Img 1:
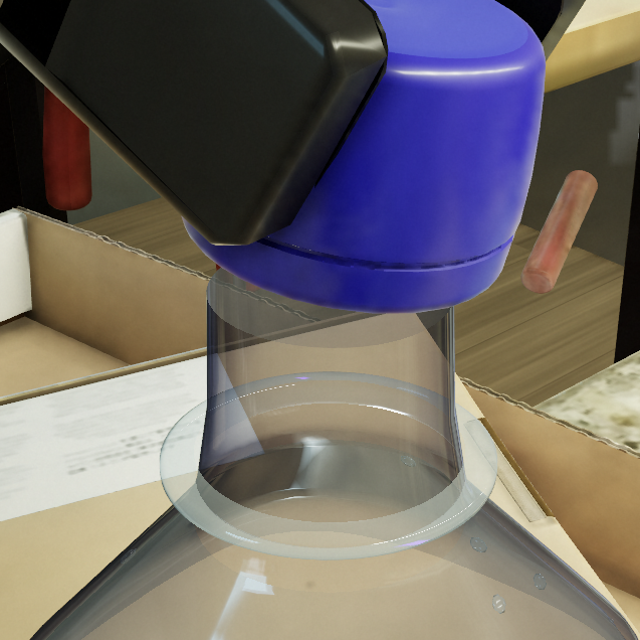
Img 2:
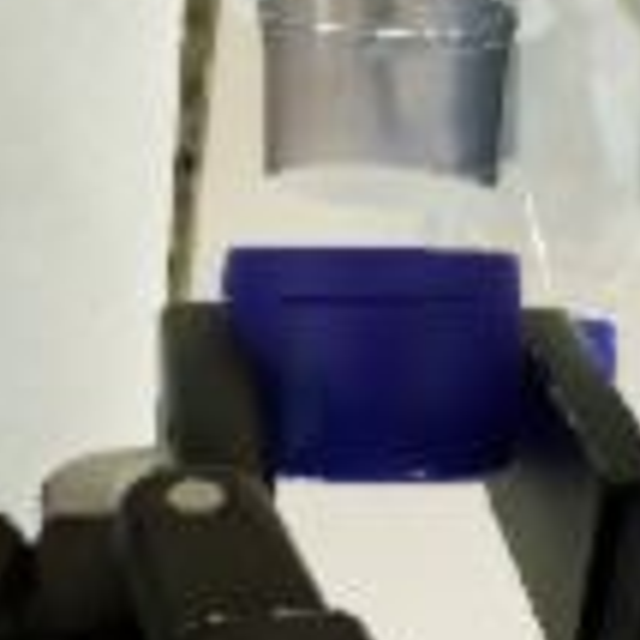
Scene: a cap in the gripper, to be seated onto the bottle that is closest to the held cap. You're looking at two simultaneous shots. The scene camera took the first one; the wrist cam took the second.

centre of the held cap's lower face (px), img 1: (345,239)
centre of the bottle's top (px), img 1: (331,289)
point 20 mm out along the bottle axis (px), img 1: (329,79)
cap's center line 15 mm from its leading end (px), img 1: (369,81)
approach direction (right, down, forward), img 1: [-0.09, 0.83, 0.54]
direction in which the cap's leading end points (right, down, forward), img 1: [-0.23, 0.82, 0.52]
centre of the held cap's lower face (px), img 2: (371,248)
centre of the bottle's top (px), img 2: (380,189)
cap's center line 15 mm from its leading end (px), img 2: (369,402)
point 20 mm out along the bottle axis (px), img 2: (368,395)
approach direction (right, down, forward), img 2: [0.07, -1.00, -0.01]
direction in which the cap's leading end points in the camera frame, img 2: [0.00, -0.99, -0.13]
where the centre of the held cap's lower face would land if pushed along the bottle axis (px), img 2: (374,192)
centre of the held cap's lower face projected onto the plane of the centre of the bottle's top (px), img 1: (345,294)

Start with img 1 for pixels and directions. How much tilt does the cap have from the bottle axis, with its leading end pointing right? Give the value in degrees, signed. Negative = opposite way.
-7.8

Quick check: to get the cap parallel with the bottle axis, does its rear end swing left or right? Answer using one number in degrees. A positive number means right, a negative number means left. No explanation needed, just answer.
-7.8

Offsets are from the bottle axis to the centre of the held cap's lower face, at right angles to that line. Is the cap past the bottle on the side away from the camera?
No

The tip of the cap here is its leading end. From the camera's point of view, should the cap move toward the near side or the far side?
Toward the far side.

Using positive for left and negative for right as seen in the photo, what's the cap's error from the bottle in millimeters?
-1.3 mm

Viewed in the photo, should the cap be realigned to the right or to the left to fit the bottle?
Left
